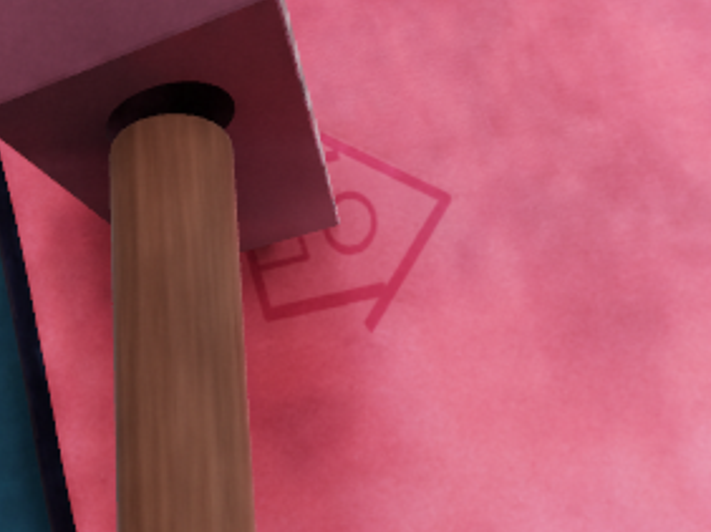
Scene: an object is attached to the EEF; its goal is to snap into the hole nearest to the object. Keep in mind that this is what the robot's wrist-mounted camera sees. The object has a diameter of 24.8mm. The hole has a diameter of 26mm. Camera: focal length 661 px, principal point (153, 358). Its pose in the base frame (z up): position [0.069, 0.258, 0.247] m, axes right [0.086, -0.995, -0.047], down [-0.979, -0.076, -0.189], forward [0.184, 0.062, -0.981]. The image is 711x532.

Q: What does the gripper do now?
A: Tilt the object's back end 7.3° to the right, pivoting on its leading end. Move the object 1 mm to the right and 4 mm nearer to the camera. Then slide it straight in.
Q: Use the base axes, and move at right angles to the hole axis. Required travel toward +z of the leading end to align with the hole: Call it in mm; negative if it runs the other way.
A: 4
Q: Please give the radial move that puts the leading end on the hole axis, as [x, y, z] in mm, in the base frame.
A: [0.1, -0.4, 3.6]
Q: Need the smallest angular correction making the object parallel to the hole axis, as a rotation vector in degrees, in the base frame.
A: [0, -1, 7]
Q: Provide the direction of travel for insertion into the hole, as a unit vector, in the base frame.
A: [0.97, 0.24, 0.00]
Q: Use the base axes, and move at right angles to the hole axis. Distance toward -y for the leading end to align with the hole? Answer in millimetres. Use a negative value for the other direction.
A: 0
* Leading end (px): (170, 142)
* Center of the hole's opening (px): (170, 122)
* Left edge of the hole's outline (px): (106, 135)
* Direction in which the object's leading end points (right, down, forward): [-0.03, -0.98, 0.20]
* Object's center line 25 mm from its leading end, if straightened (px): (191, 257)
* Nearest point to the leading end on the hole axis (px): (172, 132)
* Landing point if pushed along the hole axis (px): (168, 132)
